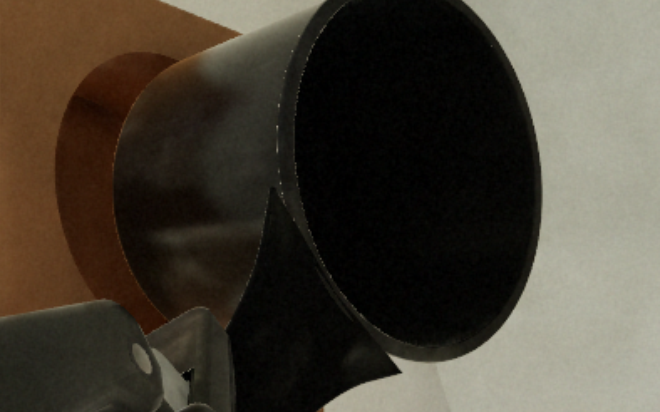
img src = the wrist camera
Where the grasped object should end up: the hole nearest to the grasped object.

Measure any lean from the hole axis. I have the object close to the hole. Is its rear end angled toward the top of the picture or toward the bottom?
Bottom

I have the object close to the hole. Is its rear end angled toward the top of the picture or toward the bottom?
Bottom

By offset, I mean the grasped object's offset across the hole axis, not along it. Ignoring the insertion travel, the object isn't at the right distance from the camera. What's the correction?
Bring it closer to the camera.

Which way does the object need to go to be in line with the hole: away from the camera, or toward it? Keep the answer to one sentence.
It needs to go toward the camera.

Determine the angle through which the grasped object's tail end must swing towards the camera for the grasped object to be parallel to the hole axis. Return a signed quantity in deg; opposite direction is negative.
-9.0

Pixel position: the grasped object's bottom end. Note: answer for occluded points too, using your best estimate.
[226, 202]

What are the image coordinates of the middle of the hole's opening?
[174, 201]

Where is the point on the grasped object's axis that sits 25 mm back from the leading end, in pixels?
[299, 188]

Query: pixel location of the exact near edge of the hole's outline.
[63, 233]

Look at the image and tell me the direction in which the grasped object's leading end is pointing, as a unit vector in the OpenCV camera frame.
[-0.59, 0.09, 0.80]

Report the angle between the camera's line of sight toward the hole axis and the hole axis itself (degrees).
47.7

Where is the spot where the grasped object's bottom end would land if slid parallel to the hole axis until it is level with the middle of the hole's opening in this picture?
[204, 208]

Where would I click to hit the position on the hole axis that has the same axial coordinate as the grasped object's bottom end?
[196, 194]
